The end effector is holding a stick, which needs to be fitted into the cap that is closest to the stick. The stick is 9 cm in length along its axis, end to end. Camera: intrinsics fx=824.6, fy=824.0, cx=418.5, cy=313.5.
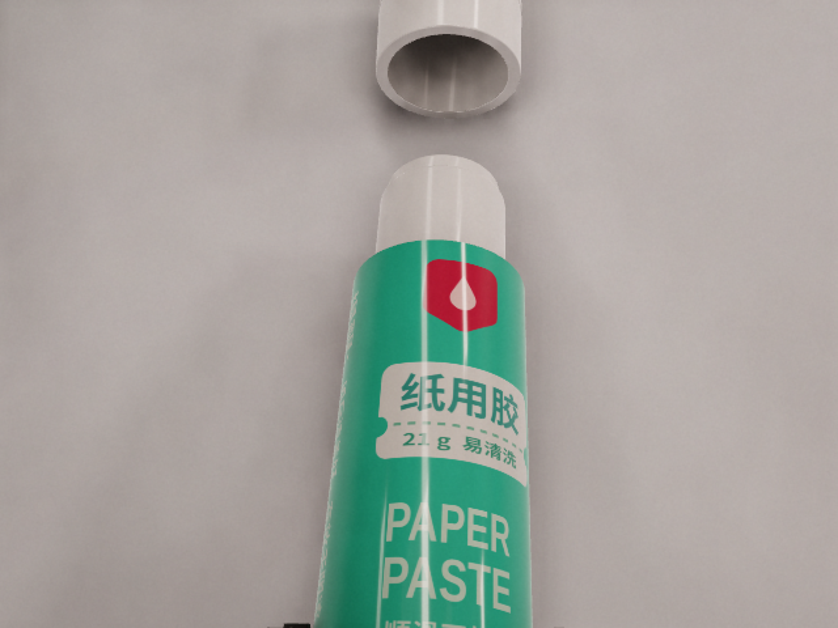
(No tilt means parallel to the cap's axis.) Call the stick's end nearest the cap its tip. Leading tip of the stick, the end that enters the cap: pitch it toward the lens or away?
Toward the lens
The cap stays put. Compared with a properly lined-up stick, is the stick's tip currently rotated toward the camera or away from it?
The tip is rotated 11.4° away from the camera.
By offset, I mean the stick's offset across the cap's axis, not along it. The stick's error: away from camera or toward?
Toward the camera.
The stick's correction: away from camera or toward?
Away from the camera.
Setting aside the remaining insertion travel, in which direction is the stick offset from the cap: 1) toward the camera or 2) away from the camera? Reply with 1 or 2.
1
